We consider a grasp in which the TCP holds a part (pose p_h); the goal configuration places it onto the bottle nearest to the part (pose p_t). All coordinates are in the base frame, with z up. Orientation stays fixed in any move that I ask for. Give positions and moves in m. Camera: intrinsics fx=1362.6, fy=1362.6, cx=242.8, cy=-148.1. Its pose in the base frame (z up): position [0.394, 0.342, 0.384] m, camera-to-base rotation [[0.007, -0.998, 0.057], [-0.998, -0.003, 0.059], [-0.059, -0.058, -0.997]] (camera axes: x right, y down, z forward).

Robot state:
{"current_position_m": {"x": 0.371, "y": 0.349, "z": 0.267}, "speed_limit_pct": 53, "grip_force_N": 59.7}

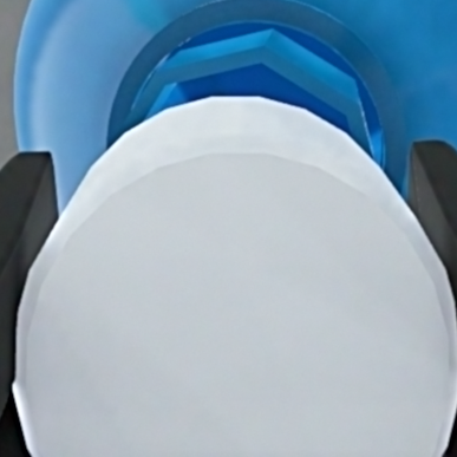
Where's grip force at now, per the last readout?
59.7 N
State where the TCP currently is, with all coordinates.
{"x": 0.371, "y": 0.349, "z": 0.267}
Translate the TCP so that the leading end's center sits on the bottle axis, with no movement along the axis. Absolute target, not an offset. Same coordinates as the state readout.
{"x": 0.378, "y": 0.349, "z": 0.267}
